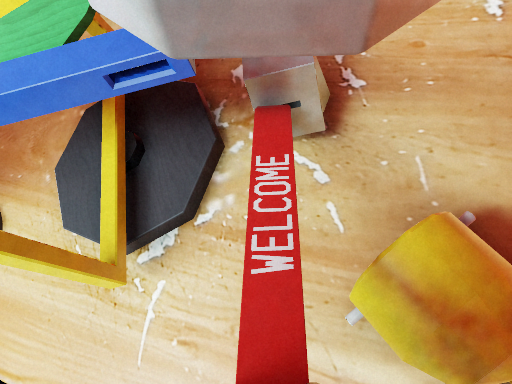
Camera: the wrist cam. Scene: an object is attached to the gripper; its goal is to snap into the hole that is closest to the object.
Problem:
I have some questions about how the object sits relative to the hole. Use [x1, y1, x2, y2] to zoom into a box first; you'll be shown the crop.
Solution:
[190, 50, 360, 220]
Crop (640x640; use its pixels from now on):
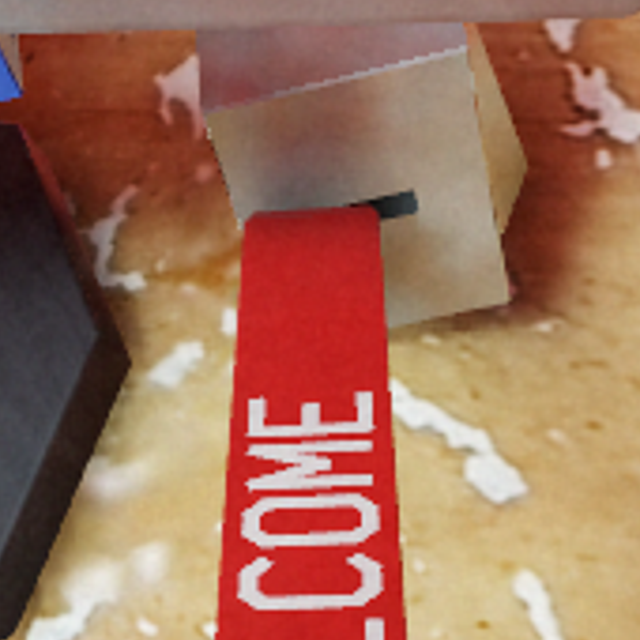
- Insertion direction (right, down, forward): [-0.05, -0.78, 0.62]
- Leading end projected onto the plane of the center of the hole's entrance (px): [311, 209]
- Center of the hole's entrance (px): [348, 216]

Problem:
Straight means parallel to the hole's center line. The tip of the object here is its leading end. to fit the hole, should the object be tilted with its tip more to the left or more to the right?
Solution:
left

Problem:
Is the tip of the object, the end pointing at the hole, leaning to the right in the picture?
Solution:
Yes
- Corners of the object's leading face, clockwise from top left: [249, 209], [373, 201], [374, 215], [250, 223]

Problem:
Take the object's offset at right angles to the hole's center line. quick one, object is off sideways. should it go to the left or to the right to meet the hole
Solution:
to the right

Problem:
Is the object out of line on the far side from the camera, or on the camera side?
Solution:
On the camera side, 2.1 mm.
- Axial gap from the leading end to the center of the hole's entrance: 0.6 mm

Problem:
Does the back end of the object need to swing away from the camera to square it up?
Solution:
Yes

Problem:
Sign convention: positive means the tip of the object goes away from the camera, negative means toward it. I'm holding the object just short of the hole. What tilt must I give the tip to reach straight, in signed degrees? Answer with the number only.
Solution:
-12.2
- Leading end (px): [311, 212]

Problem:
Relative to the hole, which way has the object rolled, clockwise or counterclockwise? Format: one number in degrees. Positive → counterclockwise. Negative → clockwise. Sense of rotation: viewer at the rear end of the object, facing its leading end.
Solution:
-9.3
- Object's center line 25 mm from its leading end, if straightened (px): [327, 342]
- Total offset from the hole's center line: 5.4 mm
